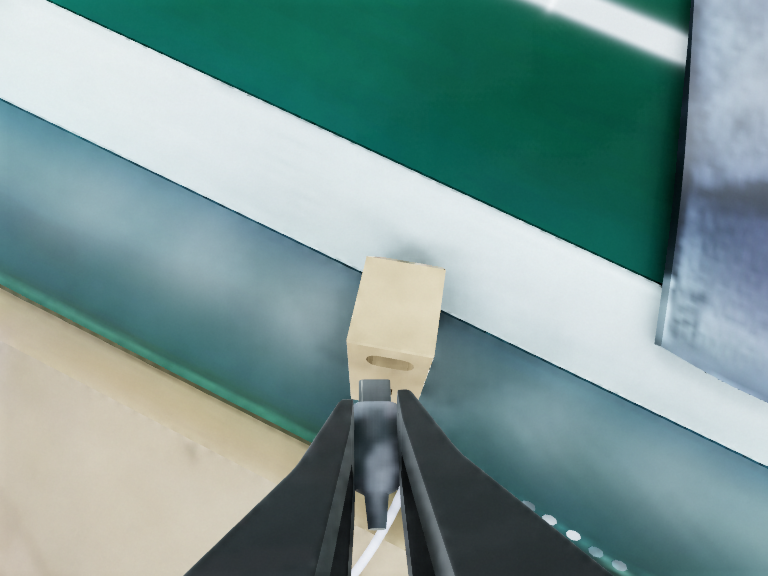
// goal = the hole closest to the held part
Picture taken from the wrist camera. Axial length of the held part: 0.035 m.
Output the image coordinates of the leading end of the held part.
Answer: x=374, y=381
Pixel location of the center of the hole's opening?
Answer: x=389, y=363
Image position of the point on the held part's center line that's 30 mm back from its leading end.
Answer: x=376, y=506
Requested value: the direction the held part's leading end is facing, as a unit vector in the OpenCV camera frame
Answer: [-0.03, -0.83, 0.56]
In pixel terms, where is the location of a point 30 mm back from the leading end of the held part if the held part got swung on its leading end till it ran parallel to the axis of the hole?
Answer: x=350, y=505
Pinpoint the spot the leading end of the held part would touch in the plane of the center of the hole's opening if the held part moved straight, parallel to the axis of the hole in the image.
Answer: x=378, y=360
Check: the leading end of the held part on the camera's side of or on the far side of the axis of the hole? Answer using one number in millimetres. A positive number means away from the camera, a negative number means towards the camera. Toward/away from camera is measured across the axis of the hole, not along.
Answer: 0
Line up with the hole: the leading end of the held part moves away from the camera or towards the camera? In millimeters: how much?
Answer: 0 mm
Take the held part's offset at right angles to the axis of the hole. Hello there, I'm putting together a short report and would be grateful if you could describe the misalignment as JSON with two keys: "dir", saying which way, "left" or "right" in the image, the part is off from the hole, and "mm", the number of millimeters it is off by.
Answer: {"dir": "left", "mm": 3}
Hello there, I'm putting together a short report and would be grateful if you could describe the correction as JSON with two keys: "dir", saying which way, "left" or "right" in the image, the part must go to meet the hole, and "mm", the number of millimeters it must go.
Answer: {"dir": "right", "mm": 3}
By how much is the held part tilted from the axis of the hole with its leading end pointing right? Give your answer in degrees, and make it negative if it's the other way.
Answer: -11.5
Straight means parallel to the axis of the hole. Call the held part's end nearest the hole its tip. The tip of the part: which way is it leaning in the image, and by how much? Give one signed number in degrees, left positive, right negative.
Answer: 11.5°
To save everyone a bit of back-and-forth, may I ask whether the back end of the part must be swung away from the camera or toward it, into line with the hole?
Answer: Away
